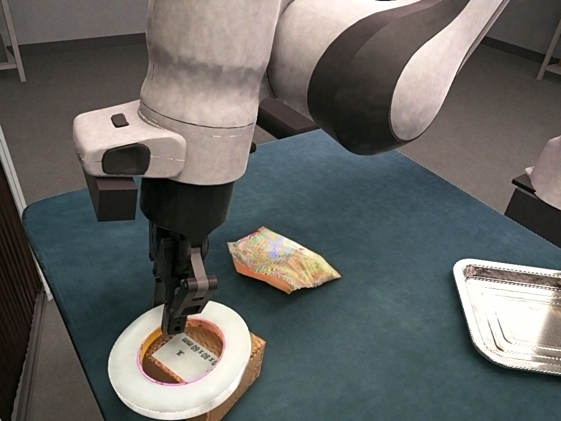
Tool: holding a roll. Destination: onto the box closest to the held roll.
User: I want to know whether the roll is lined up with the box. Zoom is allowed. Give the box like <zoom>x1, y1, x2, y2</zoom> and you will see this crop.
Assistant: <zoom>60, 71, 410, 421</zoom>
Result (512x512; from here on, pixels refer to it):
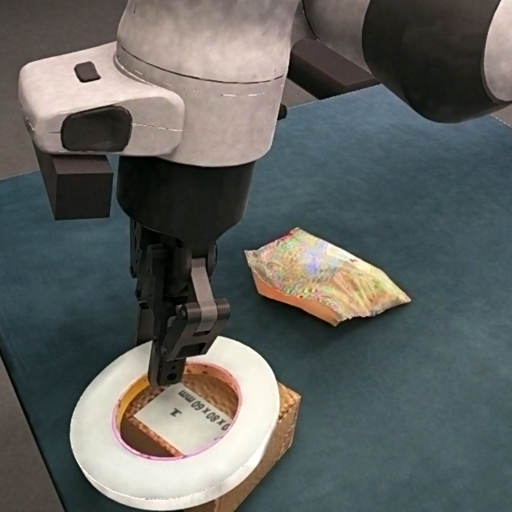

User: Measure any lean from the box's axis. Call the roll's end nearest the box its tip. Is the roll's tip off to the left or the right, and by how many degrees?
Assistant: The right, 4.0°

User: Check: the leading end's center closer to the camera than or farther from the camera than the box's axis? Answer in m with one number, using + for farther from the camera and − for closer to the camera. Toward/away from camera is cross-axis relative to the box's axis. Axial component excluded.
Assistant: -0.026

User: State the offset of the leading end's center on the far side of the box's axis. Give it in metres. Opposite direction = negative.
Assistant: -0.026

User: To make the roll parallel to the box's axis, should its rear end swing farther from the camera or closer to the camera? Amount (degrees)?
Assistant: Closer, 1.3 degrees

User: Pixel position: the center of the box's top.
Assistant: (196, 394)

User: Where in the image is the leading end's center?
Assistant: (181, 417)

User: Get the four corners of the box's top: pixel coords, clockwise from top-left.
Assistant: (87, 392), (180, 319), (302, 395), (216, 488)

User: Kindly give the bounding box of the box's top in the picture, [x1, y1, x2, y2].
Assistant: [87, 319, 302, 488]

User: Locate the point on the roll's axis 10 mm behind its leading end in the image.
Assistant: (179, 406)

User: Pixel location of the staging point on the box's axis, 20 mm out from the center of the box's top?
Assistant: (195, 374)

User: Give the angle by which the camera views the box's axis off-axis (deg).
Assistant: 39.2 degrees

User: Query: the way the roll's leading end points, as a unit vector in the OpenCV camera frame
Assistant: [-0.01, 0.82, 0.57]

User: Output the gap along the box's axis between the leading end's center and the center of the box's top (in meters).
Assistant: 0.012 m

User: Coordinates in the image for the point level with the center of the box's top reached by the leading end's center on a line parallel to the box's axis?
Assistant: (182, 428)
